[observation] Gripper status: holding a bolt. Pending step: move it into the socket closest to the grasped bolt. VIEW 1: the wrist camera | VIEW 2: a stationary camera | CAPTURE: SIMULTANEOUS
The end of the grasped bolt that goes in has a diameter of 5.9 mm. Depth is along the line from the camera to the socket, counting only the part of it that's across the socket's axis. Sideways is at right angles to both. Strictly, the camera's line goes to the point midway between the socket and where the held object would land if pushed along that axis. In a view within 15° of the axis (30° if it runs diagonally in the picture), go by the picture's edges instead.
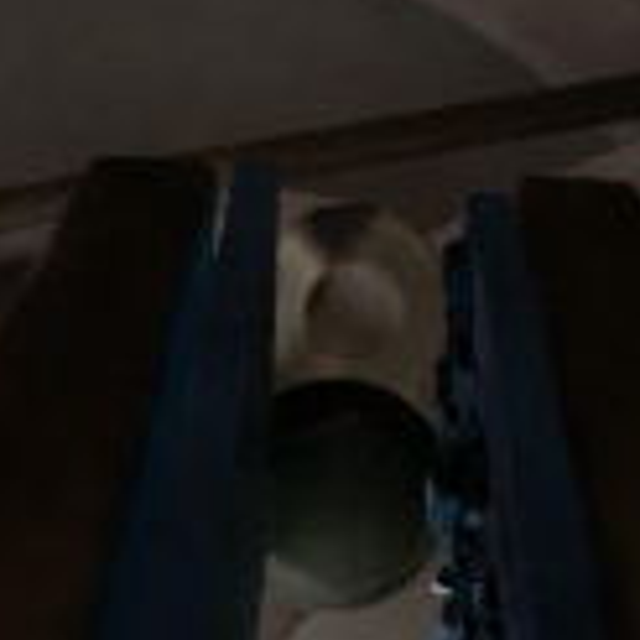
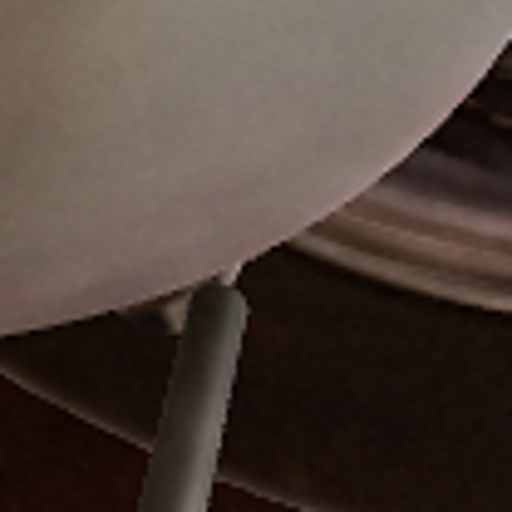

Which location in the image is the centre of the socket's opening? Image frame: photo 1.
[352, 308]
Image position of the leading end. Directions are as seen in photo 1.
[278, 411]
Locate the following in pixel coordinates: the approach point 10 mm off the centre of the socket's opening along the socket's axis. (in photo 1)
[387, 322]
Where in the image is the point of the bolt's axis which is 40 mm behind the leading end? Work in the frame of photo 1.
[350, 513]
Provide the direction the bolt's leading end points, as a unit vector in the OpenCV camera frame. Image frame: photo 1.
[-0.15, -0.10, 0.98]
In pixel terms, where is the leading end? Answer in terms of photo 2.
[219, 301]
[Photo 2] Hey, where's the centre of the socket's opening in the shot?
[156, 281]
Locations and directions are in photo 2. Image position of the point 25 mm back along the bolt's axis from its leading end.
[176, 490]
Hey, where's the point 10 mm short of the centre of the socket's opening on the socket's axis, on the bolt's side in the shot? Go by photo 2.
[129, 341]
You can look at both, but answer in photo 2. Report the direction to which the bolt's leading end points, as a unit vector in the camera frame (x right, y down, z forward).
[0.10, -0.58, 0.81]
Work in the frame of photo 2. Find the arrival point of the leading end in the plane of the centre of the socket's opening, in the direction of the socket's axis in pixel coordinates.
[233, 265]
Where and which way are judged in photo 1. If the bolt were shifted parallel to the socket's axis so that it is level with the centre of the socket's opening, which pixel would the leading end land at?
[262, 399]
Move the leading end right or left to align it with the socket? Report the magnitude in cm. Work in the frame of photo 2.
left, 0.68 cm
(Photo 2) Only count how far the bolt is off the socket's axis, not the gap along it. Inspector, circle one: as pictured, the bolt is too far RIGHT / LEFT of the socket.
Right
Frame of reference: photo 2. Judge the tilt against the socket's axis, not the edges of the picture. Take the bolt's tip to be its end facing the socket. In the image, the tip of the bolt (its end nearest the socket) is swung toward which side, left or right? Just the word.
left
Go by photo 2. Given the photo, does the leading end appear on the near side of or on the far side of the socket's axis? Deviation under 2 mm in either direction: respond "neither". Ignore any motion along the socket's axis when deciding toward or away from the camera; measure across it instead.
near side
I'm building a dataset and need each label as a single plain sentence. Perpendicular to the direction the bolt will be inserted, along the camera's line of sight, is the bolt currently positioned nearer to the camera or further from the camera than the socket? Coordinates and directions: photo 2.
It is positioned nearer to the camera.
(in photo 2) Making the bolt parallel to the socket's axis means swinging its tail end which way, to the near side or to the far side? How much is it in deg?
near side, 1 degree
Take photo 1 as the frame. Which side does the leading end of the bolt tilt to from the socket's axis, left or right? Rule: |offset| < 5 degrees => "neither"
right
